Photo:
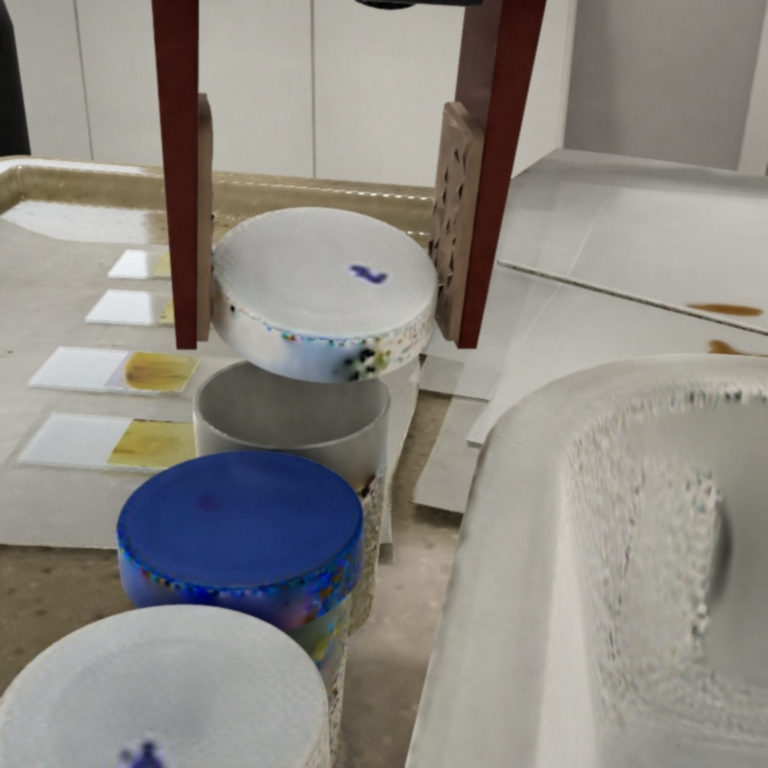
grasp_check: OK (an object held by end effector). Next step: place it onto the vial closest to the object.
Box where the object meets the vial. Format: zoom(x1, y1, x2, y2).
zoom(100, 200, 560, 660)
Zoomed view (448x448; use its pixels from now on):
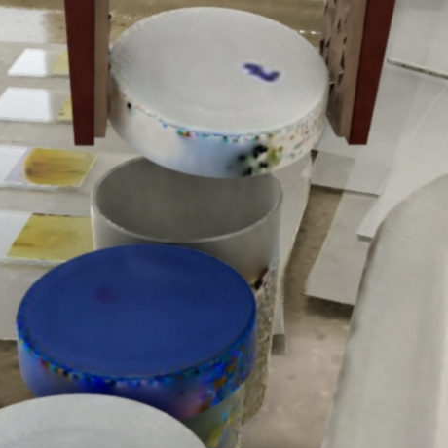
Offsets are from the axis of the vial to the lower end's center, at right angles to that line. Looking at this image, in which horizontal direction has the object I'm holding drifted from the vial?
To the right.
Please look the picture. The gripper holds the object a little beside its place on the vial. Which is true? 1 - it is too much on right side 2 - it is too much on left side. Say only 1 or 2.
1
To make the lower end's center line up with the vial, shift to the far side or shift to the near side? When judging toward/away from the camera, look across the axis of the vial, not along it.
near side
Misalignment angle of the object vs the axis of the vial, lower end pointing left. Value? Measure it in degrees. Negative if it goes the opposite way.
5
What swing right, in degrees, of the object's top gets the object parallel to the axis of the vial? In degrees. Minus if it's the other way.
-5
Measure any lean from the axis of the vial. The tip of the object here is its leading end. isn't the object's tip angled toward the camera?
no
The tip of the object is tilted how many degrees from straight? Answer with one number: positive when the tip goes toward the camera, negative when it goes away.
-13°
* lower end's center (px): (215, 107)
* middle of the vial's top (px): (187, 191)
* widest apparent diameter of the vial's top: 194 px
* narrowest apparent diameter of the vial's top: 93 px
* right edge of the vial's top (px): (283, 189)
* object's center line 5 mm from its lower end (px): (217, 86)
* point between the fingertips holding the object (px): (217, 114)
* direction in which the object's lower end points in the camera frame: [-0.12, 0.75, 0.65]
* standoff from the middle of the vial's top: 17.9 mm
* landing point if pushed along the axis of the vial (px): (216, 187)
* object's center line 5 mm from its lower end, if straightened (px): (215, 83)
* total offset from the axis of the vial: 6.1 mm
